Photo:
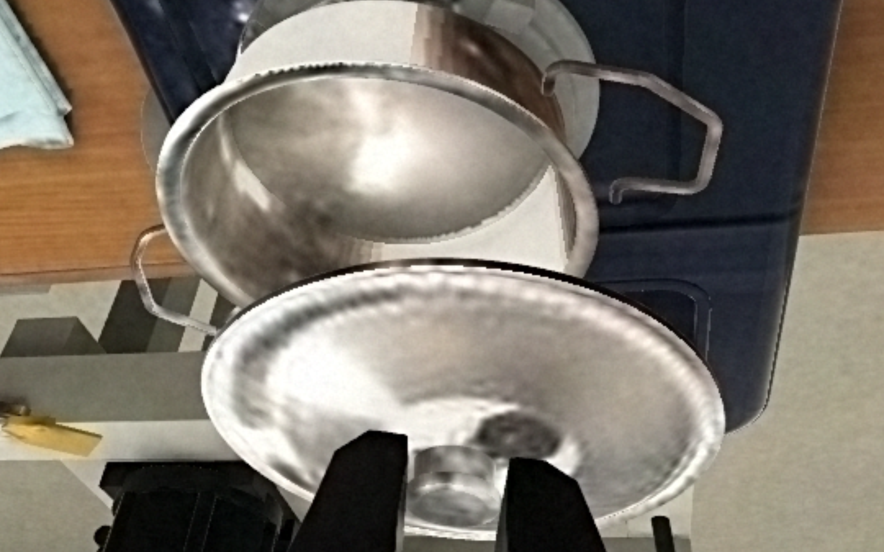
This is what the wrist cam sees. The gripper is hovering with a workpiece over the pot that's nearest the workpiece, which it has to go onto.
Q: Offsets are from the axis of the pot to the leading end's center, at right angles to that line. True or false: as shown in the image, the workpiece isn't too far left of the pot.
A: True
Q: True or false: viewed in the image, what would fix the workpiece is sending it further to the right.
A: False
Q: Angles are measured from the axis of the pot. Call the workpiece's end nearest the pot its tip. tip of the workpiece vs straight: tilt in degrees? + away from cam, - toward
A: +2°
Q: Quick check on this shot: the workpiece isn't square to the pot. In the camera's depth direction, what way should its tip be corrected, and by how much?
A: Toward the camera, 2°
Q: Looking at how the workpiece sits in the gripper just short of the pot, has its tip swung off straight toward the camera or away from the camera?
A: Its tip has swung 2° away from the camera.
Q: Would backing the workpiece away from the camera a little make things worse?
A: Yes
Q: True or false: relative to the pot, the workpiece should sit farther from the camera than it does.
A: False
